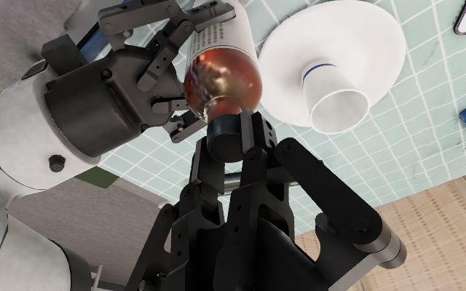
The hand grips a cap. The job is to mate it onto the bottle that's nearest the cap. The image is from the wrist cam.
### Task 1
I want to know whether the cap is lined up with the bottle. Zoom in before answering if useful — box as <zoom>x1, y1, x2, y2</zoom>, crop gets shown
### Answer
<zoom>170, 70, 270, 170</zoom>
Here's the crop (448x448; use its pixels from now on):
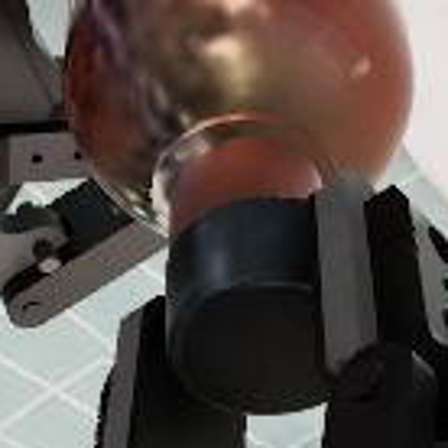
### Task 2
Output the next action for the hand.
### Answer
Move the cap 0.25 cm left and 0.30 cm away from the camera. Then guide it straight on.
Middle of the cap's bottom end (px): [267, 272]
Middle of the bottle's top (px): [249, 257]
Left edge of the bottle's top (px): [168, 263]
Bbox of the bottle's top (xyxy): [169, 197, 329, 313]
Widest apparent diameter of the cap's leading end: 205 px
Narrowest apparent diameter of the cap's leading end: 146 px
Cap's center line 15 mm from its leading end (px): [273, 346]
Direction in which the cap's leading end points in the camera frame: [-0.07, -0.74, 0.67]
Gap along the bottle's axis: 0.65 cm
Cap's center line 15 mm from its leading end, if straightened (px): [272, 346]
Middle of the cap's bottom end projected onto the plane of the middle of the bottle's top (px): [265, 242]
